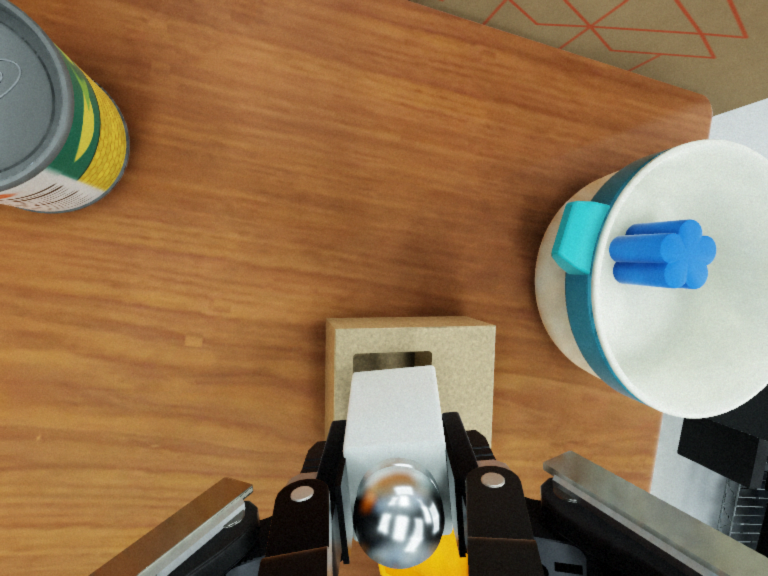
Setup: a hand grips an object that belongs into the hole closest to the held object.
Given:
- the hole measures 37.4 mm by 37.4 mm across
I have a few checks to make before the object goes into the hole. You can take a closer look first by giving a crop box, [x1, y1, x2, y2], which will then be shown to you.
[240, 196, 620, 576]
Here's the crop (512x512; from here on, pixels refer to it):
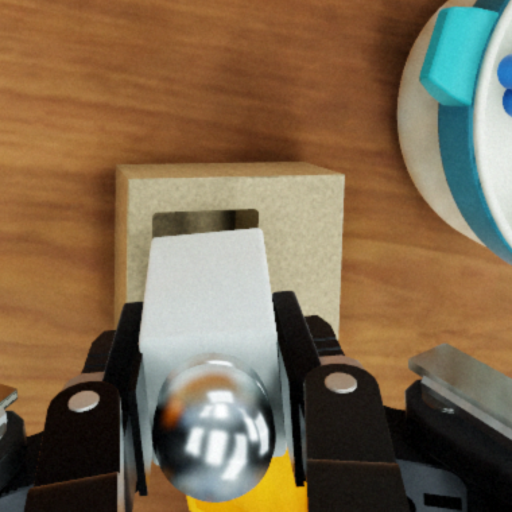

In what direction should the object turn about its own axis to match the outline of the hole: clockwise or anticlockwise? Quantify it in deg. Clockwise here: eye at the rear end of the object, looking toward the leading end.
clockwise, 7.3°

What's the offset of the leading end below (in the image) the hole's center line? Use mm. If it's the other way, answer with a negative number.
3

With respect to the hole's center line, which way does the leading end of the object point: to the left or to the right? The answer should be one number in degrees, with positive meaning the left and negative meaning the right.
-15.9

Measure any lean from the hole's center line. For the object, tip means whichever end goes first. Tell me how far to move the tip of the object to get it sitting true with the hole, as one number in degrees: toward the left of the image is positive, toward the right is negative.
15.9°

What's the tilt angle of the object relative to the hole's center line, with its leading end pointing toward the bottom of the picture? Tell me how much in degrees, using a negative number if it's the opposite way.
-2.2

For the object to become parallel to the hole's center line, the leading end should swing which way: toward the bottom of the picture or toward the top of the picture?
down

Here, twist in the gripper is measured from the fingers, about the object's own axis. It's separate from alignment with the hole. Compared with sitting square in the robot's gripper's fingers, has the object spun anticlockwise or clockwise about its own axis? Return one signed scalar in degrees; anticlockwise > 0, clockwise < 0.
0.7

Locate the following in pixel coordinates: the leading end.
[211, 285]

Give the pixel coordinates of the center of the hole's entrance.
[205, 264]

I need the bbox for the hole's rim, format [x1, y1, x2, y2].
[150, 208, 258, 322]

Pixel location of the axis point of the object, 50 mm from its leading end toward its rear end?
[212, 371]

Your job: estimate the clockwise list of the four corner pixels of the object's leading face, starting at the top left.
[150, 236], [262, 226], [271, 333], [162, 342]

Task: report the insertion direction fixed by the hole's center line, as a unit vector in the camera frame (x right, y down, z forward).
[-0.25, -0.07, 0.97]

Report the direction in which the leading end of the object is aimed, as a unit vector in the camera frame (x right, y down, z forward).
[0.03, -0.11, 0.99]

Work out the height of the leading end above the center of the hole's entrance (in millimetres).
12 mm
